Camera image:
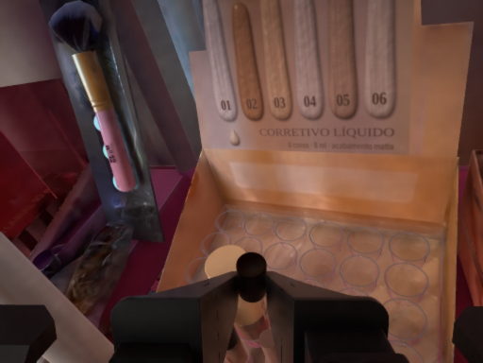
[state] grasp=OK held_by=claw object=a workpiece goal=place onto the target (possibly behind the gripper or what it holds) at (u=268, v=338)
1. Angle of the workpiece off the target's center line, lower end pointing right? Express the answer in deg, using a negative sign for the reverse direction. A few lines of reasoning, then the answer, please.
Lower end at (252, 290)
20 mm back along its center line: (251, 267)
If it were straight, that would be at (242, 266)
The difference has a component of 7.4 px right
At about 2.07 px/mm, that's 7.4 / 2.07 = 3.6 mm
Its tail end leans asin(3.6 / 20) = 10° that way, so its lower end points left
=> -10

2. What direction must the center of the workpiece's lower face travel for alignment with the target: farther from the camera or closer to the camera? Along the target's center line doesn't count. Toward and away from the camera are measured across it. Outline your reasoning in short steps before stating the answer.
Lower end at (252, 290), target at (268, 338)
Gap along the axis ≈ 34.7 mm
Pushed straight on, it lands at (266, 324)
Its miss has a component of 13.1 px farther from the camera
Scale that way ≈ 1.65 px/mm
Offset = 13.1 / 1.65 = 7.9 mm
=> closer

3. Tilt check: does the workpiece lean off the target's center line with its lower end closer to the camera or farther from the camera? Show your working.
If it were straight, the workpiece would be seen about 37° from end-on
It's seen about 31° from end-on
Its tail end leans 37 - 31 = 6° closer to the camera, so its lower end points farther from the camera
=> farther
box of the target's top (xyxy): [258, 329, 277, 348]
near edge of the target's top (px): (271, 347)
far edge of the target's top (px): (264, 329)
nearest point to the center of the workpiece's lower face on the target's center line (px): (253, 304)
